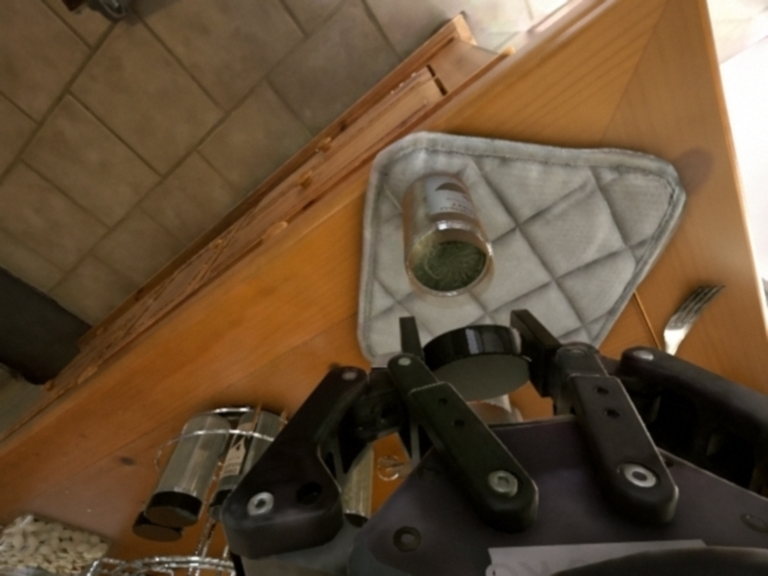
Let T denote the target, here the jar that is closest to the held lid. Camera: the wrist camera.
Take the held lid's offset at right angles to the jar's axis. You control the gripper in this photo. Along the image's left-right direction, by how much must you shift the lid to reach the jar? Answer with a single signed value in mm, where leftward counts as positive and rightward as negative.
+1.5 mm
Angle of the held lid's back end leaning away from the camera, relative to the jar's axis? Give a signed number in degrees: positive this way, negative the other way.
15.1
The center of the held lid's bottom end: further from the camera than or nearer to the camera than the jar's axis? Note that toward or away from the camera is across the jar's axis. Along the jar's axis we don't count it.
further
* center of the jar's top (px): (451, 276)
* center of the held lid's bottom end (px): (471, 353)
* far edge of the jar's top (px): (458, 308)
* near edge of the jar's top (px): (443, 239)
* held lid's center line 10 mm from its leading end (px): (476, 375)
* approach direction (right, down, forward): [0.03, -0.59, 0.80]
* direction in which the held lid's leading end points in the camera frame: [-0.05, -0.77, 0.63]
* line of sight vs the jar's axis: 35.5°
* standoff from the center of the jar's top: 34.7 mm
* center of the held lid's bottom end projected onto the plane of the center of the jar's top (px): (459, 301)
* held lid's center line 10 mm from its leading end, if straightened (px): (475, 372)
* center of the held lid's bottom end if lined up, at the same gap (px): (461, 326)
